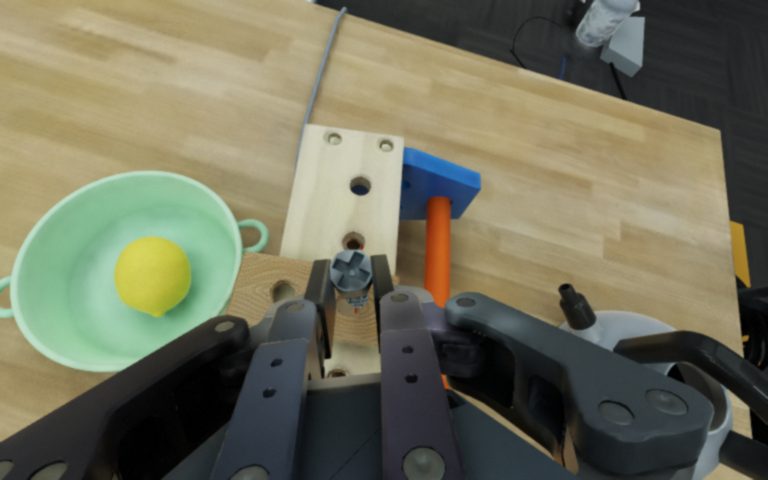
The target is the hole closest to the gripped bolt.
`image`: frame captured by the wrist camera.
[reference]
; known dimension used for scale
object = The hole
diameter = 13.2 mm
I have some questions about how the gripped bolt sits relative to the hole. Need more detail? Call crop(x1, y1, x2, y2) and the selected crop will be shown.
crop(300, 260, 400, 360)
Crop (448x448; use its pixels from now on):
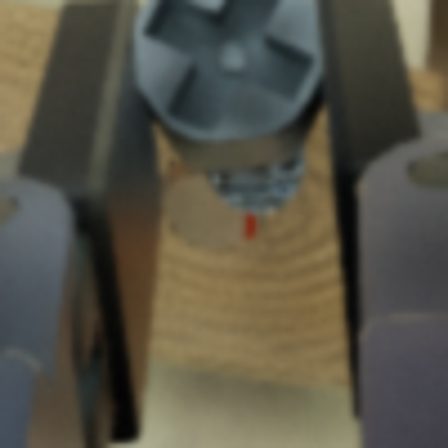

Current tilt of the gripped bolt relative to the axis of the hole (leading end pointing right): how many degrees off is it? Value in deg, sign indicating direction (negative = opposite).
+6

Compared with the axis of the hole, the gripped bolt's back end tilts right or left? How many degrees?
Left, 6°

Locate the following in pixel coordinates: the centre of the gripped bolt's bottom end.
(259, 179)

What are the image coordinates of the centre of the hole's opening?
(217, 194)

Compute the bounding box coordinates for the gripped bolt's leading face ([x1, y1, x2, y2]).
[223, 144, 295, 215]

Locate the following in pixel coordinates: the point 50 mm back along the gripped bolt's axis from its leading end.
(230, 52)

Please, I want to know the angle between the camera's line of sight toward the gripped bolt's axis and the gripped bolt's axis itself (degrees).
13°

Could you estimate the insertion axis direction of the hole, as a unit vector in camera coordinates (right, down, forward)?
[-0.12, 0.37, 0.92]

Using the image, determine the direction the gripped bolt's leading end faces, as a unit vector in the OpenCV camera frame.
[-0.01, 0.38, 0.93]

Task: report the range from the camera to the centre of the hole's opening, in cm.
20.4 cm

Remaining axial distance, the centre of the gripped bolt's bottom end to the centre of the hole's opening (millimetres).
Hard to tell when looking along the axis: roughly 1 to 23 mm. A side view would help.

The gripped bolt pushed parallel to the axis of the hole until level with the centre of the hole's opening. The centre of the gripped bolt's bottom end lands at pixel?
(255, 198)

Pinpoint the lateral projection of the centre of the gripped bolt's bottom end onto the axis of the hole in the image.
(220, 175)
